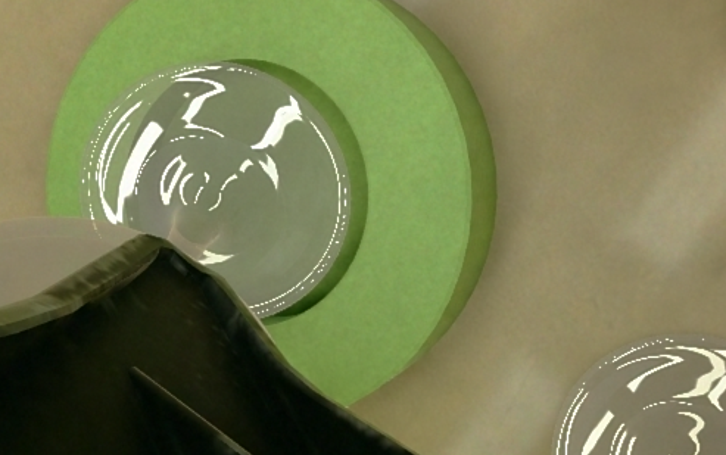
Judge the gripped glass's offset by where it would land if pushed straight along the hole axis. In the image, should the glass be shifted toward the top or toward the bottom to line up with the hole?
Toward the bottom

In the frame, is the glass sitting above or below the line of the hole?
Above

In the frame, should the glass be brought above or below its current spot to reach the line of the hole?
Below

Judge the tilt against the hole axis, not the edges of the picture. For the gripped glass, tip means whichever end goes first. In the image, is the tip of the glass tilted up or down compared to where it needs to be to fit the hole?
up

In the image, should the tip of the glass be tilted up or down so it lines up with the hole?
down

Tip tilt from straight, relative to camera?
14° away from the camera.
